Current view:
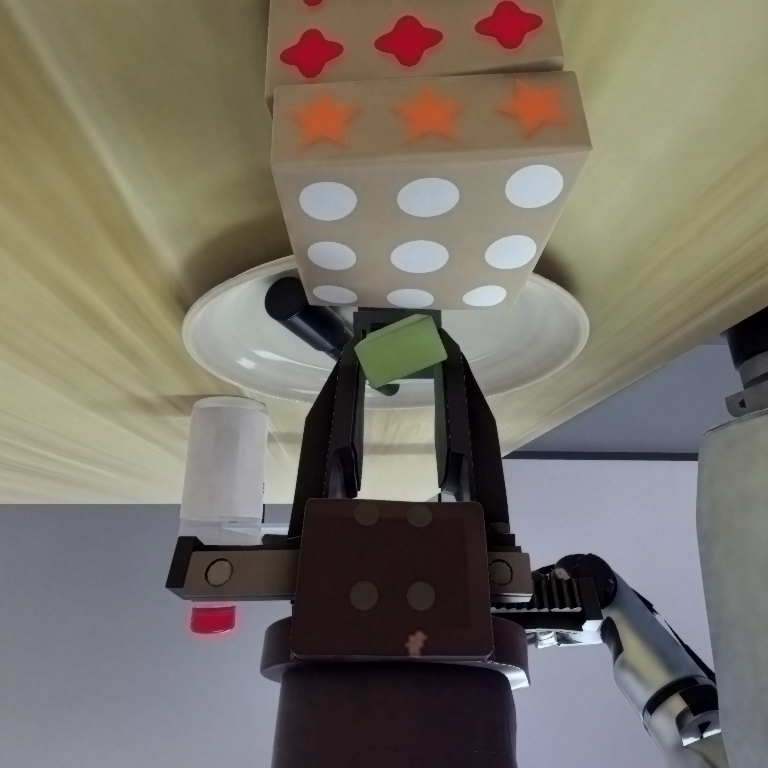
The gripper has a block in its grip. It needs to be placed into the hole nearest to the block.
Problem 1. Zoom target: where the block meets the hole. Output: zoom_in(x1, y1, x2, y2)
zoom_in(340, 220, 490, 370)
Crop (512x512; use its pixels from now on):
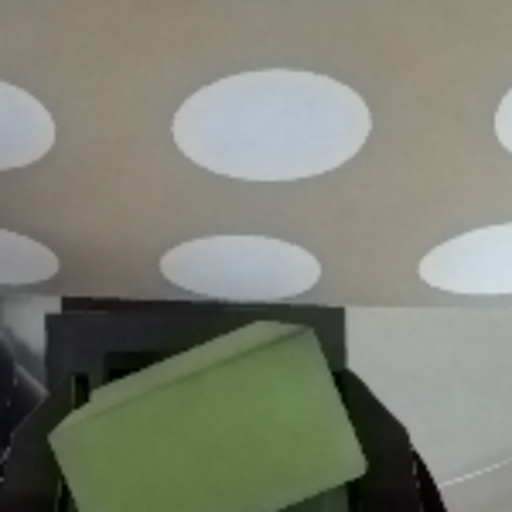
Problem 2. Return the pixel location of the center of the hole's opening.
(200, 404)
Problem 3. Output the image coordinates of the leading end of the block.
(196, 404)
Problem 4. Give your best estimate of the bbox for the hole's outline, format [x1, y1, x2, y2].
[103, 347, 298, 461]
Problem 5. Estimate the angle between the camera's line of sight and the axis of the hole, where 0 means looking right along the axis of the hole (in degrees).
9°
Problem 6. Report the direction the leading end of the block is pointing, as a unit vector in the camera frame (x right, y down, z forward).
[0.01, -0.14, 0.99]
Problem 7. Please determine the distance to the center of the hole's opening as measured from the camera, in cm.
21.2 cm
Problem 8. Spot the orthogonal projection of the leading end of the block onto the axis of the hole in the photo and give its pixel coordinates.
(200, 401)
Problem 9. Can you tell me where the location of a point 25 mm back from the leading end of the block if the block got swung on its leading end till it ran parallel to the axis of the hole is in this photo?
(197, 367)
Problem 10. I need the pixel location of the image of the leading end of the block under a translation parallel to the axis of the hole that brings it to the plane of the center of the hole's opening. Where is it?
(196, 406)
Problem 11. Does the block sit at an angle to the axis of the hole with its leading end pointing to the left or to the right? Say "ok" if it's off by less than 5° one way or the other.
ok
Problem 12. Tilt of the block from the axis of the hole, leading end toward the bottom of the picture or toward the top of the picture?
Up
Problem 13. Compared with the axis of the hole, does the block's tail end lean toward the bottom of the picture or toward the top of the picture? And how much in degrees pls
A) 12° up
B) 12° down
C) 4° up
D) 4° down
B
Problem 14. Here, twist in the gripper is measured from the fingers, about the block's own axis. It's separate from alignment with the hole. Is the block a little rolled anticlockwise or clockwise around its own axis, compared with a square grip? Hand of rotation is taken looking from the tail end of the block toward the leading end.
Anticlockwise
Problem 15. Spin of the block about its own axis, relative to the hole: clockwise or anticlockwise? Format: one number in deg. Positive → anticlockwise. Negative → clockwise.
22
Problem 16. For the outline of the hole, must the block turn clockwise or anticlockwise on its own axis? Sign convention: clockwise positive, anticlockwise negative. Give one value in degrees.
22
